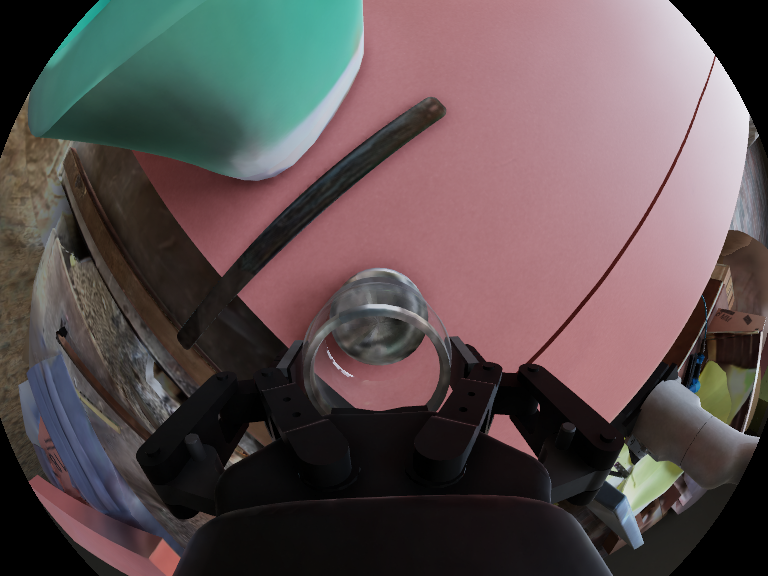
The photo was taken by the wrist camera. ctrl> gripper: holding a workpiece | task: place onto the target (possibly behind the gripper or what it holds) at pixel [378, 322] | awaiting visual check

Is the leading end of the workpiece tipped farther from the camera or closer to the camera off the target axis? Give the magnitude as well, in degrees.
1° farther

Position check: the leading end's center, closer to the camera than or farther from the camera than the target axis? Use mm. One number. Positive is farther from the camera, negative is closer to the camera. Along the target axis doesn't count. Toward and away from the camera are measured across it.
5

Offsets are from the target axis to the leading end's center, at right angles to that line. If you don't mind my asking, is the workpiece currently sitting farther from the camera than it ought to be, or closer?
farther

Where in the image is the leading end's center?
(377, 334)

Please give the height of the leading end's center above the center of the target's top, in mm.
11

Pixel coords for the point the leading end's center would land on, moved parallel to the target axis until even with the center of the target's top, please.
(377, 329)

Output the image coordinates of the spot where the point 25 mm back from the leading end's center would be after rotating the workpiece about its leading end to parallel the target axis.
(376, 349)
